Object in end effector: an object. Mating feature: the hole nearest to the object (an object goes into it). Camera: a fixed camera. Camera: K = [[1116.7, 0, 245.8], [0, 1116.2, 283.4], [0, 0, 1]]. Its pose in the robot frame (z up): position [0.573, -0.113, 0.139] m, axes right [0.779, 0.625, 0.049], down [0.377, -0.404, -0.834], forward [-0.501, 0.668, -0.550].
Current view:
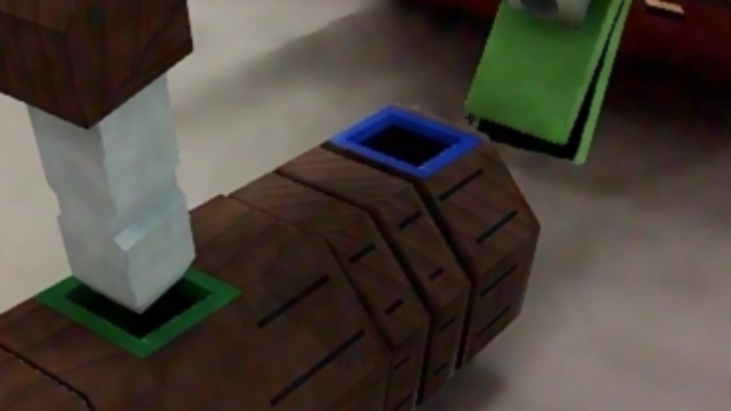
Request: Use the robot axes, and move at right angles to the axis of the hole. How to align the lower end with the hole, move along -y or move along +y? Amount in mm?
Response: 4 mm +y

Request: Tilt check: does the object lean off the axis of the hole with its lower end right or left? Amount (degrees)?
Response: 8.6° right

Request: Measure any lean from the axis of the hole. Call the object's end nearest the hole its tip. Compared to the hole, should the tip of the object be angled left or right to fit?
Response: Left.

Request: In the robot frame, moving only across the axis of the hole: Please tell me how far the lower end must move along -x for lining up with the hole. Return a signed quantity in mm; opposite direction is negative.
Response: 3

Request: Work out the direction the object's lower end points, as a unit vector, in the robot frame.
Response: [-0.01, 0.23, -0.97]

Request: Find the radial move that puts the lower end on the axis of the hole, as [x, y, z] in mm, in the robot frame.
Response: [-3.3, 3.6, 0.0]

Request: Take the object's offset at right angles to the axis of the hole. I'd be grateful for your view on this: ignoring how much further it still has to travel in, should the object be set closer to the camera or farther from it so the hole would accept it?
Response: farther

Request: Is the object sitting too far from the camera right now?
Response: No

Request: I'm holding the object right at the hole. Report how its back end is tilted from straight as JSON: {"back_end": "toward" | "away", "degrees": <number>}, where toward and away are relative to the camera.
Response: {"back_end": "toward", "degrees": 10.1}

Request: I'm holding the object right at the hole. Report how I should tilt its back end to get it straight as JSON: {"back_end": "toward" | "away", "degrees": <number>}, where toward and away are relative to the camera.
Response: {"back_end": "away", "degrees": 10.1}

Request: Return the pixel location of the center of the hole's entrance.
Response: (138, 294)

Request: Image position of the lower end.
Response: (137, 283)

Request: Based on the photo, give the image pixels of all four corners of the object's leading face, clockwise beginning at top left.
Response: (85, 291), (135, 248), (189, 275), (140, 320)

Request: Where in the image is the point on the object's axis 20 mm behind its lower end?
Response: (112, 166)

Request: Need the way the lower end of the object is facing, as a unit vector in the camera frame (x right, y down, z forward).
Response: [0.09, 0.72, 0.69]

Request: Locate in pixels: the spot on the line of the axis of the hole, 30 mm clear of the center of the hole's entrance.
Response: (137, 98)

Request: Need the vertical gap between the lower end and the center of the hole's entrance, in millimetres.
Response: 5

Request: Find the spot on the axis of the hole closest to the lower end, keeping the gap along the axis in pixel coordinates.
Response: (138, 264)

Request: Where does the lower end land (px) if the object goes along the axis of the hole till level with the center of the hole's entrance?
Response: (138, 314)

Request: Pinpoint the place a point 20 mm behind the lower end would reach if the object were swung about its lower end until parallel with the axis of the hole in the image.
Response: (137, 150)
